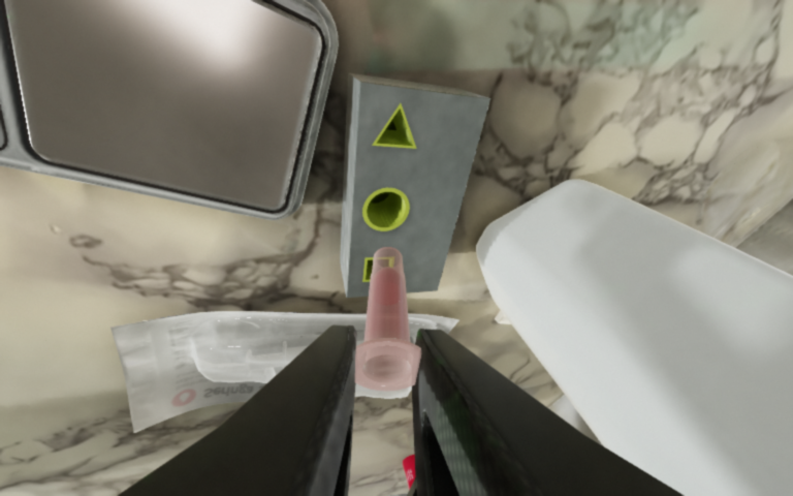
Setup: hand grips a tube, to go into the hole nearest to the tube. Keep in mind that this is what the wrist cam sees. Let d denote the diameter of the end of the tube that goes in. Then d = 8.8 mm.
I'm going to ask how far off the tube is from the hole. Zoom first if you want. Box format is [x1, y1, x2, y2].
[270, 100, 510, 340]
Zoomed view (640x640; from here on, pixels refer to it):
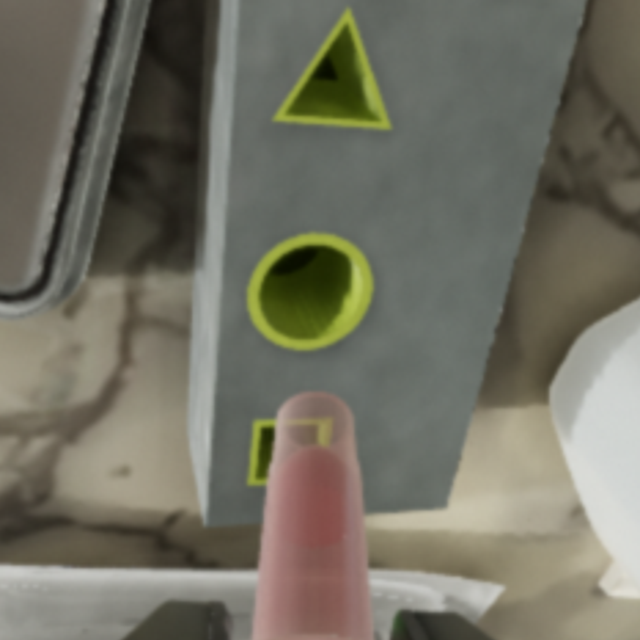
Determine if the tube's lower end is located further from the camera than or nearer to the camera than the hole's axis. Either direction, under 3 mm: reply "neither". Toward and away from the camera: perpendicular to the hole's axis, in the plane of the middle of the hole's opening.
neither
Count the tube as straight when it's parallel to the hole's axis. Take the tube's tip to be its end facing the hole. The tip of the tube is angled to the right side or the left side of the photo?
It is angled to the right side.
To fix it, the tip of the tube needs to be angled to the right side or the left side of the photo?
It needs to be angled to the left side.
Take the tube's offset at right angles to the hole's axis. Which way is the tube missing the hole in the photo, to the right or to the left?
It's missing it to the left.
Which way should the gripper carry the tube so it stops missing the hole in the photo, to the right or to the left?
It should carry it to the right.
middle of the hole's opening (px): (311, 294)
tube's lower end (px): (315, 422)
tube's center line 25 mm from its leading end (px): (313, 626)
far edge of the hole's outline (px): (328, 334)
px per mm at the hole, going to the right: 8.4
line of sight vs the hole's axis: 30.2°
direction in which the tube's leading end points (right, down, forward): [-0.02, -0.58, 0.81]
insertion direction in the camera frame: [-0.26, -0.55, 0.79]
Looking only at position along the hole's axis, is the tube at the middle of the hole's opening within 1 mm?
no
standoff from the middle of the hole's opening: 20 mm
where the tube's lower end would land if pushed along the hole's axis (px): (276, 326)
